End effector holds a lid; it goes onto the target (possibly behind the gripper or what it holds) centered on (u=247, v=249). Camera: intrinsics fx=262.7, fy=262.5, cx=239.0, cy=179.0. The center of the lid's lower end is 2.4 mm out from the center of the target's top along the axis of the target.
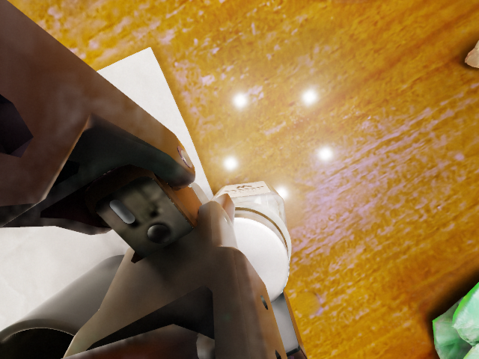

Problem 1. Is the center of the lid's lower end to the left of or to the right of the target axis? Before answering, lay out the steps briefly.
Leading end at (238, 254), target at (247, 249)
Gap along the axis ≈ 2.4 mm
Pushed straight on, it lands at (238, 252)
Its miss has a component of 8.3 px to the left
Scale that way ≈ 2.2 px/mm
Offset = 8.3 / 2.2 = 3.8 mm
Answer: Left
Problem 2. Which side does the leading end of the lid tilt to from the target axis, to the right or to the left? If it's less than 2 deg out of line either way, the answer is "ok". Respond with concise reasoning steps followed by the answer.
Leading end at (238, 254)
10 mm back along its center line: (237, 265)
If it were straight, that would be at (237, 263)
The difference has a component of 0.1 px to the left
At about 2.45 px/mm, that's 0.1 / 2.45 = 0.0 mm
Its back end leans asin(0.0 / 10) = 0° that way
Answer: ok
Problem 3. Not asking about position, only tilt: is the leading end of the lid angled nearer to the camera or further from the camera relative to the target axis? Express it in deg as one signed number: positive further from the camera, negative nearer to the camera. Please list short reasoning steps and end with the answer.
Leading end at (238, 254)
10 mm back along its center line: (237, 265)
If it were straight, that would be at (237, 263)
The difference has a component of 1.7 px further from the camera
At about 2.38 px/mm, that's 1.7 / 2.38 = 0.7 mm
Its back end leans asin(0.7 / 10) = 4° that way, so its leading end points nearer to the camera
Answer: -4
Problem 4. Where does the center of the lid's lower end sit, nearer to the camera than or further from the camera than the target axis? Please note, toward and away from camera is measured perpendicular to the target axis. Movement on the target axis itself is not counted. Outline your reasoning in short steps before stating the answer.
Leading end at (238, 254), target at (247, 249)
Gap along the axis ≈ 2.4 mm
Pushed straight on, it lands at (238, 252)
Its miss has a component of 3.8 px further from the camera
Scale that way ≈ 2.14 px/mm
Offset = 3.8 / 2.14 = 1.8 mm
Answer: Further
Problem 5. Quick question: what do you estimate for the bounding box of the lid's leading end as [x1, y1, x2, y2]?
[189, 206, 287, 299]
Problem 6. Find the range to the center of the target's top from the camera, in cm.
12.3 cm
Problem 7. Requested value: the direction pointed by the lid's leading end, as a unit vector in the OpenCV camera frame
[0.04, -0.15, 0.99]
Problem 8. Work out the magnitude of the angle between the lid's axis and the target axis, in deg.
4
